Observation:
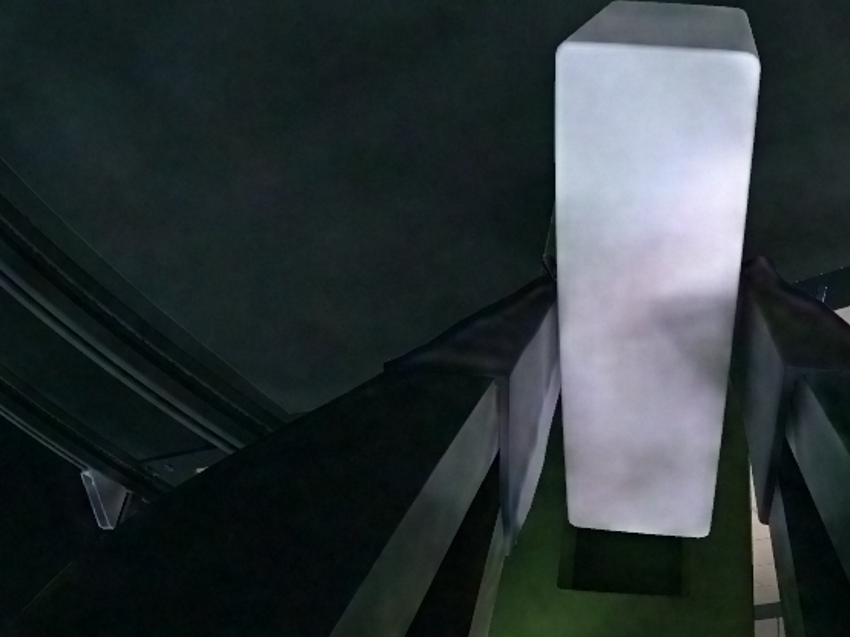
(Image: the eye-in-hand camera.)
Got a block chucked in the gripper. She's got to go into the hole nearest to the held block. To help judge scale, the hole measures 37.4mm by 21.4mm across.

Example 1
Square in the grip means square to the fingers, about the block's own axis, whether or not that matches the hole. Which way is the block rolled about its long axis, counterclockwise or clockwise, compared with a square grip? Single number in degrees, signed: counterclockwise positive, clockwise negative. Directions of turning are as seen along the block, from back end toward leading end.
-4
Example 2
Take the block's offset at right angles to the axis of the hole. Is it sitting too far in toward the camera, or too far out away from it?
Too far out away from it
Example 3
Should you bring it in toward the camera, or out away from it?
In toward the camera
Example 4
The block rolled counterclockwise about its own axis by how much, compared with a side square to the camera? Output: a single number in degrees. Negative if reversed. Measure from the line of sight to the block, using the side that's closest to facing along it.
-3
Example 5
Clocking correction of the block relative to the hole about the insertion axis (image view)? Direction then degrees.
CCW 3 deg
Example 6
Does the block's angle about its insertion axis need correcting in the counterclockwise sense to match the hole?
Yes.
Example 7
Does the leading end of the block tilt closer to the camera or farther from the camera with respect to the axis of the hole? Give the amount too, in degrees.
Closer, 21°
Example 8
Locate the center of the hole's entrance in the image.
[629, 490]
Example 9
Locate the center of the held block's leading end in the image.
[648, 451]
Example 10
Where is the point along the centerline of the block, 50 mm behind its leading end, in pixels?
[662, 160]
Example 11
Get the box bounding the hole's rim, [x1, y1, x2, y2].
[556, 394, 692, 596]
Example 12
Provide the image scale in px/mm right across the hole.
5.8
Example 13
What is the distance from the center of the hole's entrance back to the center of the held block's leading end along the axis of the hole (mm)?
8 mm
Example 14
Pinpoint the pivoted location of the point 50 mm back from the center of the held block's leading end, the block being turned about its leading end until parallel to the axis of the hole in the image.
[660, 245]
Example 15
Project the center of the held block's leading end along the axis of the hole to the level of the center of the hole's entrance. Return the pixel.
[647, 472]
